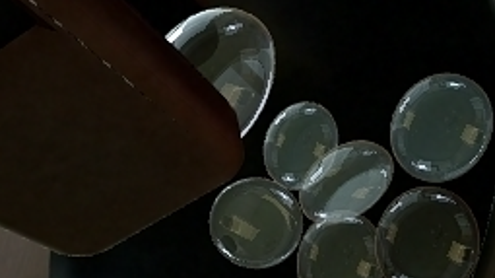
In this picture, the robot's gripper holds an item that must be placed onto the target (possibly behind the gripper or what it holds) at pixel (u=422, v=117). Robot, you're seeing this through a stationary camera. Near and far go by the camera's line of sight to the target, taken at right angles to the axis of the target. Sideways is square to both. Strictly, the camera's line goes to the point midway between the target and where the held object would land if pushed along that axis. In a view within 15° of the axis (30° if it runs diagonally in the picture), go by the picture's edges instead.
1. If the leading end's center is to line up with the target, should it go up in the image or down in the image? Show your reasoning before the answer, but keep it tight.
Leading end at (229, 102), target at (422, 117)
Gap along the axis ≈ 32.8 mm
Pushed straight on, it lands at (389, 166)
Its miss has a component of 58.4 px down in the image
Scale that way ≈ 6.06 px/mm
Offset = 58.4 / 6.06 = 9.6 mm
=> up
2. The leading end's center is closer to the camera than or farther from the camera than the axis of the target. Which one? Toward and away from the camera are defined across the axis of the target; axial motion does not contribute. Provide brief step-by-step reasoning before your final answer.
Leading end at (229, 102), target at (422, 117)
Gap along the axis ≈ 32.8 mm
Pushed straight on, it lands at (389, 166)
Its miss has a component of 7.7 px farther from the camera
Scale that way ≈ 4.75 px/mm
Offset = 7.7 / 4.75 = 1.6 mm
=> farther
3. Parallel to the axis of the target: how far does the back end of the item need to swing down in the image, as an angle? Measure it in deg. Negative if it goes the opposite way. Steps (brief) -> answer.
Leading end at (229, 102)
10 mm back along its center line: (153, 53)
If it were straight, that would be at (148, 69)
The difference has a component of 16.3 px up in the image
At about 9.74 px/mm, that's 16.3 / 9.74 = 1.7 mm
Its back end leans asin(1.7 / 10) = 10° that way, so its leading end points down in the image
=> 10
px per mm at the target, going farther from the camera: 4.8
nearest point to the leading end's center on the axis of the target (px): (270, 28)
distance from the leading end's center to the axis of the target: 9.8 mm
